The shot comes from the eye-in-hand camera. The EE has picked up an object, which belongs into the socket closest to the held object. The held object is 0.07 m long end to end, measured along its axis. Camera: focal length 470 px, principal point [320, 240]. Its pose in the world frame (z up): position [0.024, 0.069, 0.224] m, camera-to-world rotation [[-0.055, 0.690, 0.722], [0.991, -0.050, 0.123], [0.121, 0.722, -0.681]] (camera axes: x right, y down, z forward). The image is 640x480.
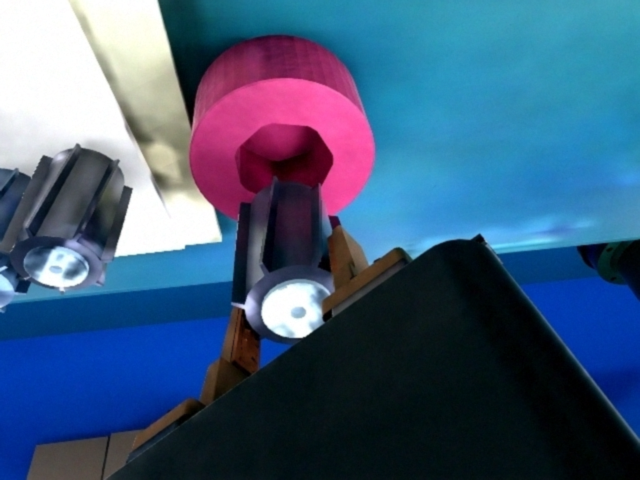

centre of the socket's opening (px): [284, 165]
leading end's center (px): [287, 216]
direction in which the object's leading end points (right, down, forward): [-0.11, -0.55, 0.83]
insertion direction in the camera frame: [-0.12, -0.72, 0.68]
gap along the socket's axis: 2.5 cm
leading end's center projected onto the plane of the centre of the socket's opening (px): [284, 185]
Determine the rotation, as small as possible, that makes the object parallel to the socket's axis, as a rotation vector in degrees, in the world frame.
[-1, 13, 0]
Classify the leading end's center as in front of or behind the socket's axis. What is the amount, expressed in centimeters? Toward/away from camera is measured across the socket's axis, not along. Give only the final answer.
1.3 cm behind
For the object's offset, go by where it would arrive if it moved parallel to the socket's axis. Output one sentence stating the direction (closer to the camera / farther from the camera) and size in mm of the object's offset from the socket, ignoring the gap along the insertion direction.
The object is 13 mm farther from the camera.
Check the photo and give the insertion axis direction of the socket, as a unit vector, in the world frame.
[0.00, 0.00, -1.00]
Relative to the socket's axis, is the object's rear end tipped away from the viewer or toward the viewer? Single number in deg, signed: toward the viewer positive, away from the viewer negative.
13
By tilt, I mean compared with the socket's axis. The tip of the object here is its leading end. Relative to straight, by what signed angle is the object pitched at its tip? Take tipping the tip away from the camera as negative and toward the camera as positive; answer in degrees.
-13°
